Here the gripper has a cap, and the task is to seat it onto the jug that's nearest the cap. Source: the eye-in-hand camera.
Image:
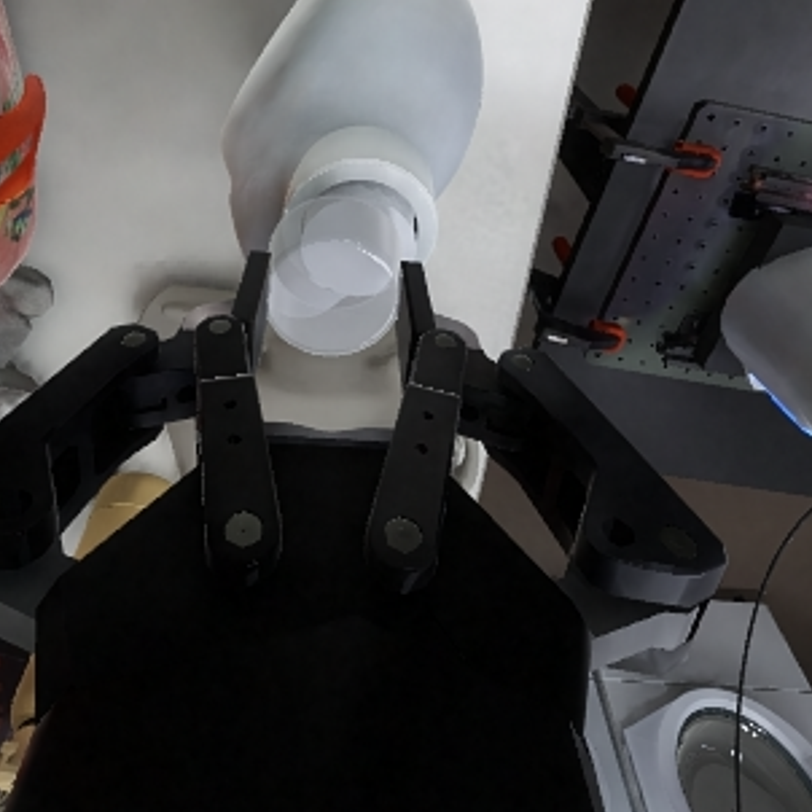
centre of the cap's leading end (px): (335, 254)
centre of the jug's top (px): (358, 249)
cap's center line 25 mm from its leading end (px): (333, 298)
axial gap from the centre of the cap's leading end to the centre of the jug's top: 3.3 mm
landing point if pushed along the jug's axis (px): (335, 249)
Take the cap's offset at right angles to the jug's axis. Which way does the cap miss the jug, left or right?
left
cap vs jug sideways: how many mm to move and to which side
7.8 mm, right
